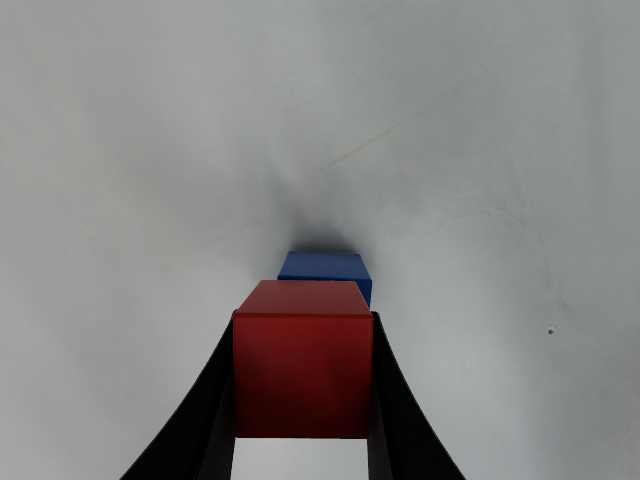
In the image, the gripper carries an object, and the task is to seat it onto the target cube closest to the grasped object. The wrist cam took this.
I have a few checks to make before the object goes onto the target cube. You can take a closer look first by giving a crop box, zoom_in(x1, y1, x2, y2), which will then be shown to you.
zoom_in(210, 250, 420, 460)
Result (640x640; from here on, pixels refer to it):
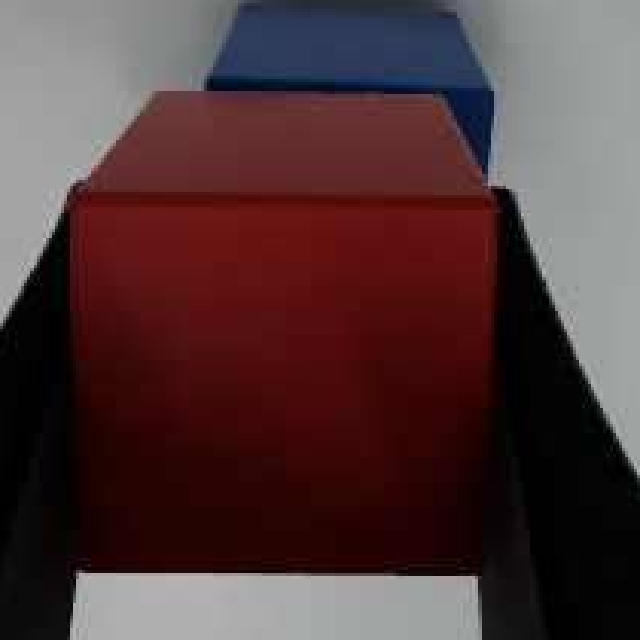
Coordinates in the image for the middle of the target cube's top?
(343, 218)
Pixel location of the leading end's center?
(297, 225)
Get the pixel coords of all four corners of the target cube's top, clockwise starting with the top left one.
(202, 77), (498, 91), (473, 349), (199, 336)
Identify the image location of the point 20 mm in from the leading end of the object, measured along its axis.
(292, 279)
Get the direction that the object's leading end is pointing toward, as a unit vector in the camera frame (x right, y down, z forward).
[-0.01, -0.11, 0.99]
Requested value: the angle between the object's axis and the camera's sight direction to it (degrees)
22
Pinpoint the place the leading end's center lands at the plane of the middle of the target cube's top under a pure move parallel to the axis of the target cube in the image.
(298, 214)
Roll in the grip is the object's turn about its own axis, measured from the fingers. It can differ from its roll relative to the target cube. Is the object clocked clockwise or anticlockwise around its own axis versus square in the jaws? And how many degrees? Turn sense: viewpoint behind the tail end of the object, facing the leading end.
1° anticlockwise
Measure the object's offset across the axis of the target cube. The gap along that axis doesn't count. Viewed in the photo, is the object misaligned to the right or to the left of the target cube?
Left
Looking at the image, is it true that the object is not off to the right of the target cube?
Yes
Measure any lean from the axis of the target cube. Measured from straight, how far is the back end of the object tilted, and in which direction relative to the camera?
7°, toward the camera
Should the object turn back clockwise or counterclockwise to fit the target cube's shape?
clockwise
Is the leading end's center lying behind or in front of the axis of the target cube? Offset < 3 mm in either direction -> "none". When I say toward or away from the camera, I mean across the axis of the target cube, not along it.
none
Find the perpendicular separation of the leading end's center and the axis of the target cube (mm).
7.8
